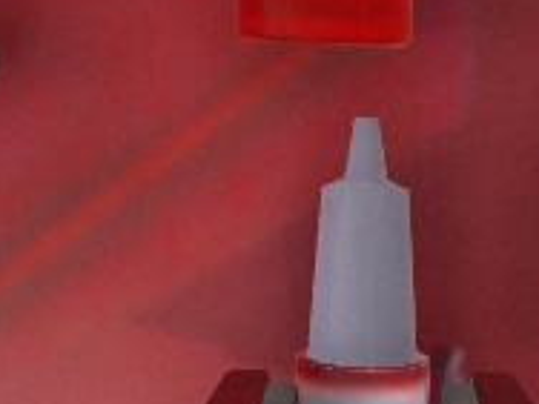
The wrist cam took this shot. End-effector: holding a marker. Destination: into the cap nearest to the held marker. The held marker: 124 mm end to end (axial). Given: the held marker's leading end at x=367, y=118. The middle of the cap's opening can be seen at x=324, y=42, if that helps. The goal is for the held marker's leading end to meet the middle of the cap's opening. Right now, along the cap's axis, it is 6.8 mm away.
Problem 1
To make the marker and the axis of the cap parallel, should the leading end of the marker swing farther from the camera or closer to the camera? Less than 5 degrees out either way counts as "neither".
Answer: closer
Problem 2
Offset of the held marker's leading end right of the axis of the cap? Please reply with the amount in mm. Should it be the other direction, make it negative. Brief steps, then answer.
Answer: Leading end at x=367, y=118, cap at x=324, y=42
Gap along the axis ≈ 6.8 mm
Pushed straight in, it lands at x=369, y=44
Its miss has a component of 44.7 px right
Scale that way ≈ 10.53 px/mm
Offset = 44.7 / 10.53 = 4.2 mm
Answer: 4.2
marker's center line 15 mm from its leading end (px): x=362, y=268
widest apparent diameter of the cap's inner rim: 147 px
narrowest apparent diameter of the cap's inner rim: 2 px
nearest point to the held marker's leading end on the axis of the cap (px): x=323, y=119
